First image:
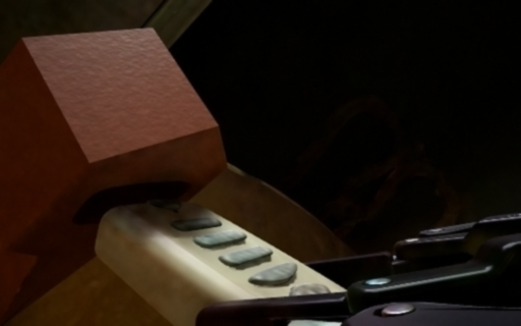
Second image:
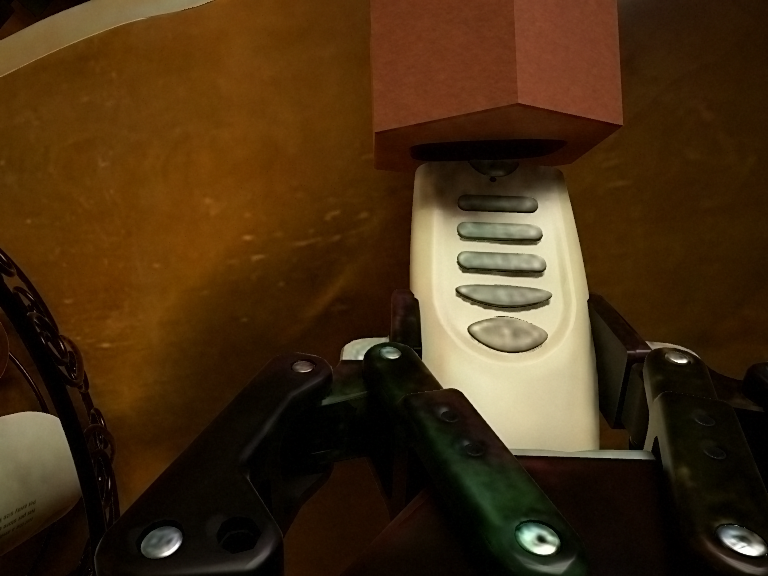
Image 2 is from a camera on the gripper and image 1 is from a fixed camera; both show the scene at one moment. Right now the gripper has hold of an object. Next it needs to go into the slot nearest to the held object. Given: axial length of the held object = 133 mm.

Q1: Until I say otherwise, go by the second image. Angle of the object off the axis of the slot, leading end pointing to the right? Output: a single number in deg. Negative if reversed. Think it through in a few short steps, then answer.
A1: Leading end at (486,180)
50 mm back along its center line: (496,312)
If it were straight, that would be at (492,330)
The difference has a component of 4.3 px to the right
At about 3.28 px/mm, that's 4.3 / 3.28 = 1.3 mm
Its back end leans asin(1.3 / 50) = 1° that way, so its leading end points to the left
So: -1
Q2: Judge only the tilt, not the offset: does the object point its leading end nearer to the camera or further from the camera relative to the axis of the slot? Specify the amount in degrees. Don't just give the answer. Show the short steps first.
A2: If it were straight, the object would be seen about 78° from end-on
It's seen about 49° from end-on
Its back end leans 78 - 49 = 29° nearer to the camera, so its leading end points further from the camera
So: 29 deg further
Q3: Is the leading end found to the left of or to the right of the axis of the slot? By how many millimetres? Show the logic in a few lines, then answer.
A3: Leading end at (486,180), slot at (485,150)
Gap along the axis ≈ 9.8 mm
Pushed straight in, it lands at (485,151)
Its miss has a component of 0.3 px to the left
Scale that way ≈ 3.05 px/mm
Offset = 0.3 / 3.05 = 0.1 mm
So: 0.1 mm left
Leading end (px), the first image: (149,225)
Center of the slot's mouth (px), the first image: (138,201)
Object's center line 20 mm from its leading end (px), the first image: (189,253)
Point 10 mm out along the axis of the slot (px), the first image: (151,224)
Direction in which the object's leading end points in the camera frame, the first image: [-0.80, -0.40, 0.45]
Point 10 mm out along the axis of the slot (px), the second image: (486,180)
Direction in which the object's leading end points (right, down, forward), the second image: [0.03, -0.86, 0.51]
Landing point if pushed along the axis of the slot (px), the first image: (136,203)
